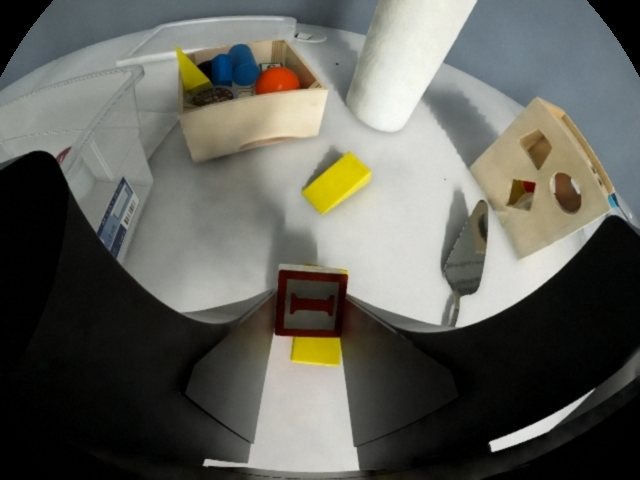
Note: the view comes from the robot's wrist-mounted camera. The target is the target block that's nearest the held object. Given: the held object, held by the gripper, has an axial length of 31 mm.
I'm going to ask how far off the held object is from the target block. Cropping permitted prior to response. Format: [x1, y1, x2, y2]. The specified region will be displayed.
[210, 200, 450, 440]
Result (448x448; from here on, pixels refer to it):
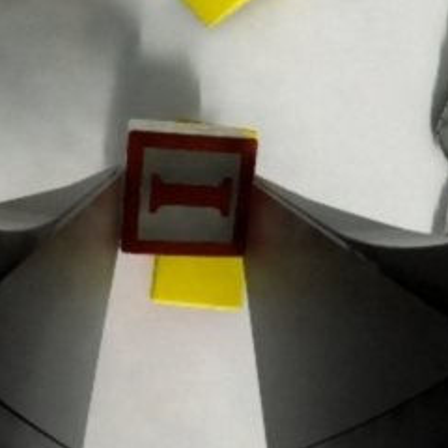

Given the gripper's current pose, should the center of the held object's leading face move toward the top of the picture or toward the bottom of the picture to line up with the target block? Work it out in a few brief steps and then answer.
Leading end at [176, 172], target block at [207, 213]
Gap along the axis ≈ 10.9 mm
Pushed straight on, it lands at [172, 178]
Its miss has a component of 33.8 px toward the top of the picture
Scale that way ≈ 3.12 px/mm
Offset = 33.8 / 3.12 = 10.8 mm
So: down

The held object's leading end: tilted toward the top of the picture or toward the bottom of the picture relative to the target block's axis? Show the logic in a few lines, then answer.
Leading end at [176, 172]
30 mm back along its center line: [188, 199]
If it were straight, that would be at [191, 148]
The difference has a component of 49.4 px toward the bottom of the picture
At about 4.25 px/mm, that's 49.4 / 4.25 = 11.6 mm
Its back end leans asin(11.6 / 30) = 23° that way, so its leading end points toward the top of the picture
So: up

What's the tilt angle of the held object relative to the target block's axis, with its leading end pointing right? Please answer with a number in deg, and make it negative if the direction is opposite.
0

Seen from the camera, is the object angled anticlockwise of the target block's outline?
Yes

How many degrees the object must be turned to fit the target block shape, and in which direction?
5° clockwise

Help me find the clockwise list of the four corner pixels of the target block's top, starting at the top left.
[174, 117], [259, 130], [243, 310], [150, 302]

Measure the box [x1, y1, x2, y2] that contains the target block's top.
[150, 117, 259, 310]

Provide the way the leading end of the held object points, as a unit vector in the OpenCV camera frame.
[-0.16, 0.00, 0.99]

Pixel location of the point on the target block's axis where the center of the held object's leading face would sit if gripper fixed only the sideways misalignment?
[214, 209]
